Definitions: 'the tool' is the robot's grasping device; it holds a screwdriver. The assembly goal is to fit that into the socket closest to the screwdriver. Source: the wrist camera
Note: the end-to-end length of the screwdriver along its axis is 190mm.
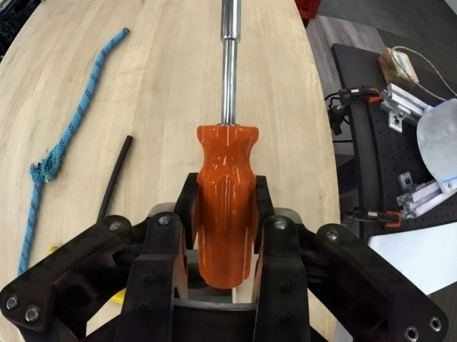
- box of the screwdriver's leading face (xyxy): [202, 264, 246, 290]
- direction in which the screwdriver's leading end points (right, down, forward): [-0.02, 0.98, 0.19]
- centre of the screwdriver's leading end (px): [224, 276]

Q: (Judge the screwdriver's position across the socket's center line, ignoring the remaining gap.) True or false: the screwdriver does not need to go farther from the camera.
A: False

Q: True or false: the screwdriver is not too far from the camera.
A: True

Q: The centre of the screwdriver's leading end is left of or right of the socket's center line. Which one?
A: right

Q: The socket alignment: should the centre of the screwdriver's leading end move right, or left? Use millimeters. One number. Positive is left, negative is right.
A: 18.1
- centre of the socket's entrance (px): [195, 274]
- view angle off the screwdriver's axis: 51 deg

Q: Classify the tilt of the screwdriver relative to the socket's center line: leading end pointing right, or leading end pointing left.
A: left

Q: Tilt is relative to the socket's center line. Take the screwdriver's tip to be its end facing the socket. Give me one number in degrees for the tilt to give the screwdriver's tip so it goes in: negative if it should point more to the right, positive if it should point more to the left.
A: -4°
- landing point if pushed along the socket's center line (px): [225, 284]
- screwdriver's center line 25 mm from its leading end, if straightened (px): [221, 240]

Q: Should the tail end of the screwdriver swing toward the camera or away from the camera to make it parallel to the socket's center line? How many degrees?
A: 2 deg away
